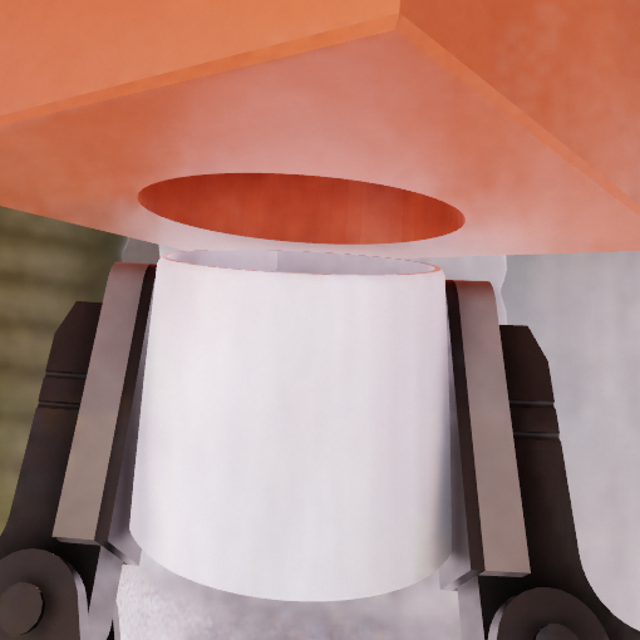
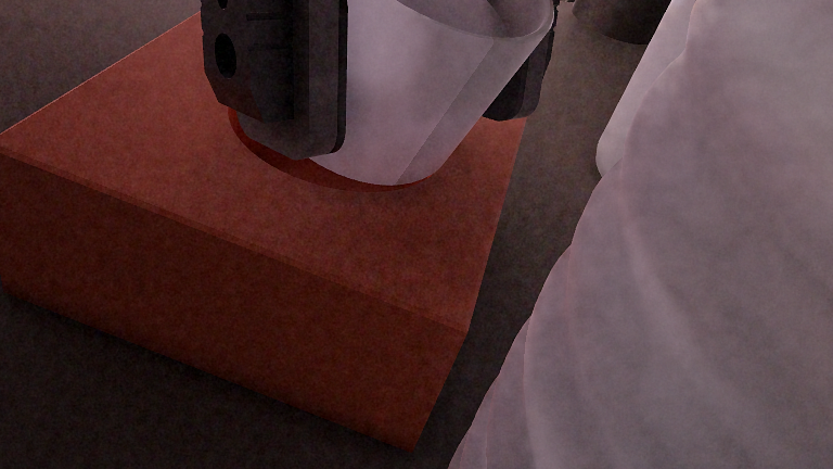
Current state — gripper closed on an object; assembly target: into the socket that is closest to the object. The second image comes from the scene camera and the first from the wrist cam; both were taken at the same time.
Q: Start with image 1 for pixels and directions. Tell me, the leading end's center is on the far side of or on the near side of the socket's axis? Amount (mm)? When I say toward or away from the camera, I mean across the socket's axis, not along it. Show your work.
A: Image 1: leading end at [299, 260], socket at [298, 215]
Image 2: leading end at [358, 109], socket at [340, 124]
Let g be the gap along the axis, d the offset away from image 1's camera, and s the offset to the right in image 1
s ≈ 0.6 mm
In image 1 it looks 6.2 mm out along the axis: 0.98 g + 0.2 d = 6.2
In image 2 it looks 2.8 mm across the axis (right is positive): 0.64 d + 0.77 s = 2.8
Solving: g = 5.6 mm, d = 3.7 mm
Final answer: 3.7 mm to the far side

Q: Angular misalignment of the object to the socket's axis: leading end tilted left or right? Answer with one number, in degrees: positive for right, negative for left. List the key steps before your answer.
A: Leading end at [299, 260]
30 mm back along its center line: [291, 477]
If it were straight, that would be at [283, 490]
The difference has a component of 7.2 px right
At about 7.47 px/mm, that's 7.2 / 7.47 = 1.0 mm
Its rear end leans asin(1.0 / 30) = 2° that way, so its leading end points left
Final answer: -2

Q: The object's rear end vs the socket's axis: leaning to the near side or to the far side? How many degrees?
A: 13° to the far side

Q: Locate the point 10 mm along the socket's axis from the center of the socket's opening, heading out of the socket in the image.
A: [293, 288]

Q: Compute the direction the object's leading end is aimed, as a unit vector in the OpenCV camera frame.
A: [0.04, -1.00, 0.05]

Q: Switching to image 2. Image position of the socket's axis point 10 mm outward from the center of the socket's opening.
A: [350, 80]

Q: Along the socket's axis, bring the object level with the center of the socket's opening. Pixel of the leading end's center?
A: [352, 133]

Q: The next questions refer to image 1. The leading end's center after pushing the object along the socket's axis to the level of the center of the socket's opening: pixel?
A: [302, 220]
